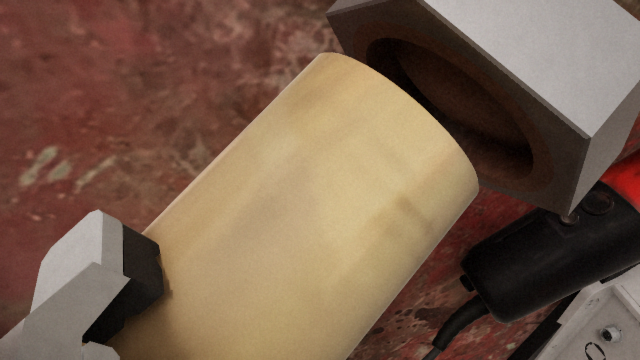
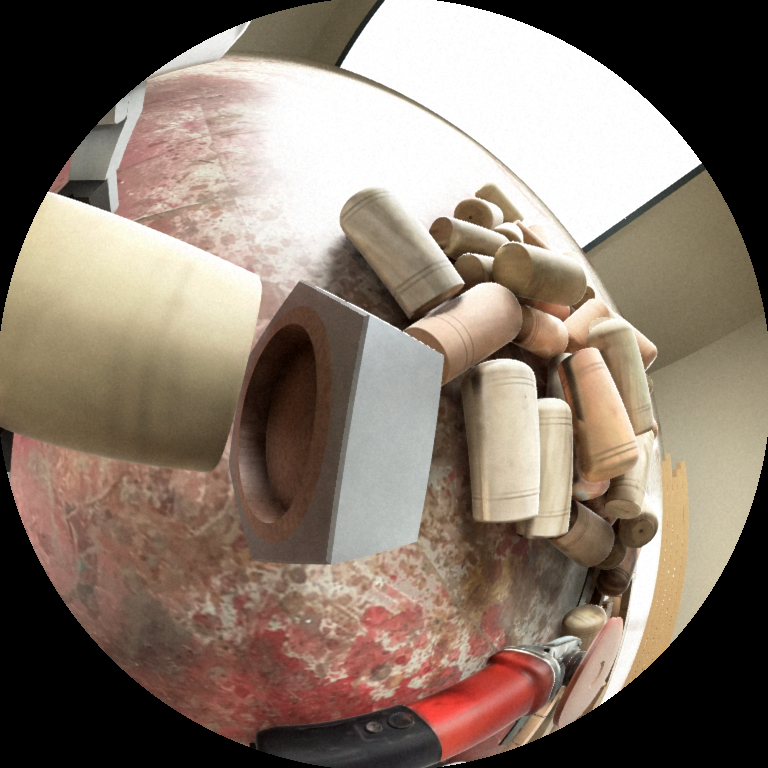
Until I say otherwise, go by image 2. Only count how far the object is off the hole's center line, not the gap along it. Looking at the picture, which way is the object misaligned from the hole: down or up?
Up
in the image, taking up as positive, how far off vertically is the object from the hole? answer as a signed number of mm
+10.9 mm
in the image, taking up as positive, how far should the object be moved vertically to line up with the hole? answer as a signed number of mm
-10.9 mm
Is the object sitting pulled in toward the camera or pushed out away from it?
Pushed out away from the camera, 3.1 mm.
